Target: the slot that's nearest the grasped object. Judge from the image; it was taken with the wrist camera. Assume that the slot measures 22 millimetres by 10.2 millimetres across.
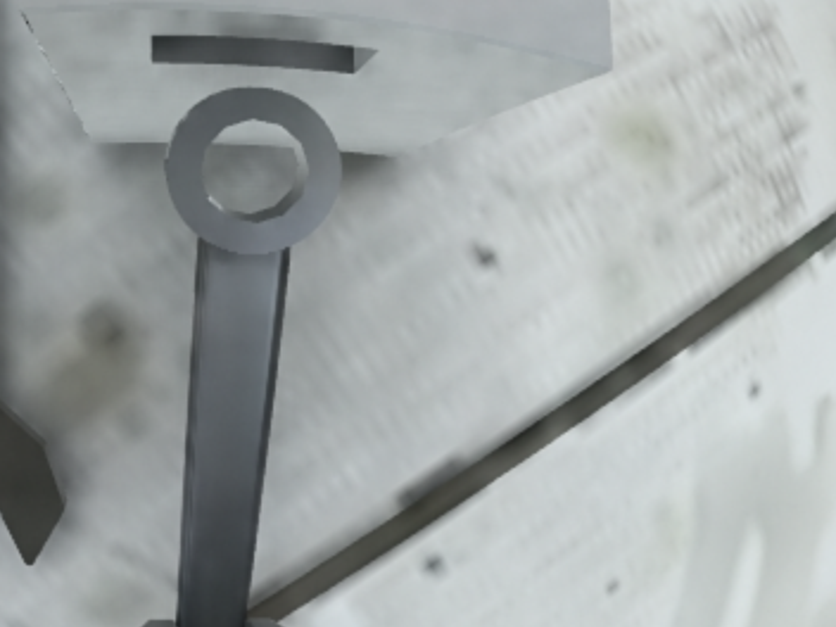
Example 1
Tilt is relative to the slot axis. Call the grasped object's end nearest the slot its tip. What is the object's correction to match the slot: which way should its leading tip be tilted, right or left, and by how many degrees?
Left, 3 degrees
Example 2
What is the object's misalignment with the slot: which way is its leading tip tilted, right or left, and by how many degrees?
Right, 3 degrees
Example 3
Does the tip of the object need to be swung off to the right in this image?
No.
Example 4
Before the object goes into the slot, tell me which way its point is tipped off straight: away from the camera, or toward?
Toward
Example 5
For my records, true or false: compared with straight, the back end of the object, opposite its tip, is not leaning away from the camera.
False
